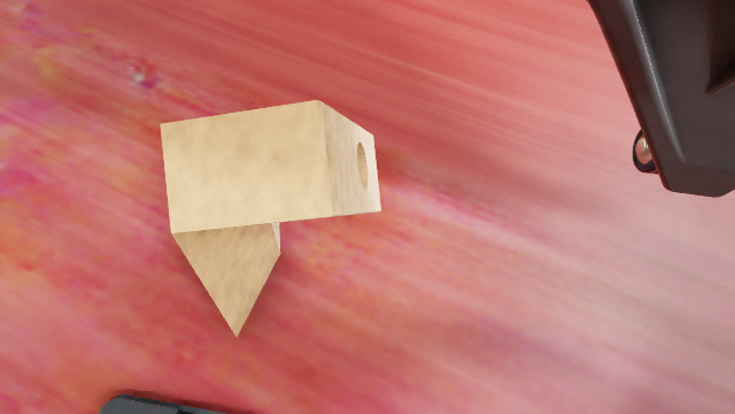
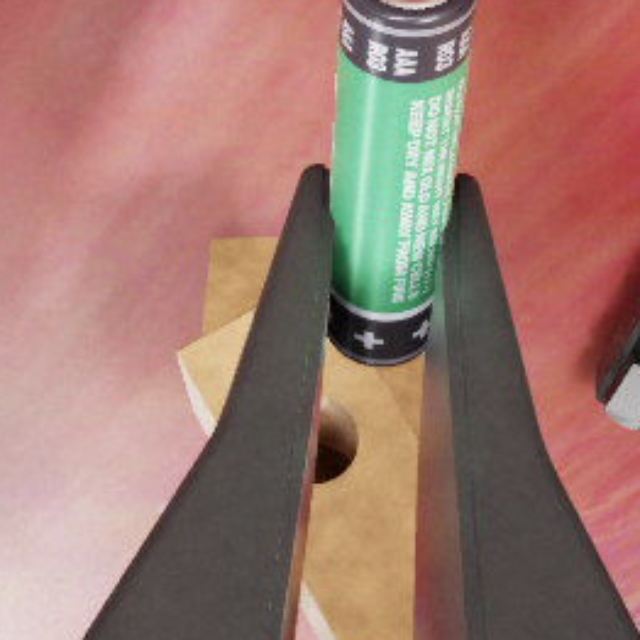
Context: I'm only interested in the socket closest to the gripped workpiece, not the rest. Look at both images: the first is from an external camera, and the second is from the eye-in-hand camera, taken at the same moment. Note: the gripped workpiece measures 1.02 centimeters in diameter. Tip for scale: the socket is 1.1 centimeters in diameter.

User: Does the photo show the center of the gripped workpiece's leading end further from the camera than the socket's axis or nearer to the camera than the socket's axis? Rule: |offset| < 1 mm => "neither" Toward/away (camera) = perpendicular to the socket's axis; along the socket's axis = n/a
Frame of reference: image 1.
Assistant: Nearer

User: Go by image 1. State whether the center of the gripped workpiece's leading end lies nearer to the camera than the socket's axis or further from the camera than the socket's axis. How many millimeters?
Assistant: 6.9 mm nearer

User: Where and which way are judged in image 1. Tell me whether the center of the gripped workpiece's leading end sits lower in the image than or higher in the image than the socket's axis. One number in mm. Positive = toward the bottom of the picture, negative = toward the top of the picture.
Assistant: 3.3

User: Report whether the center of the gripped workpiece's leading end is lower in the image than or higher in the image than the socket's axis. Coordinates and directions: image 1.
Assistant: Lower

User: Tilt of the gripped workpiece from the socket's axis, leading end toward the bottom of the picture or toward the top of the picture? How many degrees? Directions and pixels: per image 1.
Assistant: 13 degrees up

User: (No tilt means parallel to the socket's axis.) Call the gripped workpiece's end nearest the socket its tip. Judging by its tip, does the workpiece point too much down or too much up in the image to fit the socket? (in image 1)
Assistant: up

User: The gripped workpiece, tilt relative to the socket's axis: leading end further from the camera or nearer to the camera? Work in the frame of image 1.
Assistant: Nearer
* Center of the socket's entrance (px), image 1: (362, 165)
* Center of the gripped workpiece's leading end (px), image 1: (639, 146)
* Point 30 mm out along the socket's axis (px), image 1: (493, 149)
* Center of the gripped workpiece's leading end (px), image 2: (378, 332)
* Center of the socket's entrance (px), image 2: (314, 439)
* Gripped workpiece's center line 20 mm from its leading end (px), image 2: (391, 188)
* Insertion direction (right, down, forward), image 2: [0.02, 0.43, 0.90]
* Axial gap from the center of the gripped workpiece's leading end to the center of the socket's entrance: 58.2 mm
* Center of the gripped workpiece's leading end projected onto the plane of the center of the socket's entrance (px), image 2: (368, 470)
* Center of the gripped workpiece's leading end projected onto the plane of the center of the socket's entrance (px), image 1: (358, 180)

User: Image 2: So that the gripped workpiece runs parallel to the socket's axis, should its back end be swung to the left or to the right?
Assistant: Left

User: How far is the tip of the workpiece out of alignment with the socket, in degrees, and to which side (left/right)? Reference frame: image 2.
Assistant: 2 degrees, left

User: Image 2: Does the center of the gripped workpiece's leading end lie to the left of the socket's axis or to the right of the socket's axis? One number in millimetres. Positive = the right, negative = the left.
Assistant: 6.6

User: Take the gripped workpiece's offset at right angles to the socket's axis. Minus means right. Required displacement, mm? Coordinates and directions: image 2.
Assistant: 6.6 mm
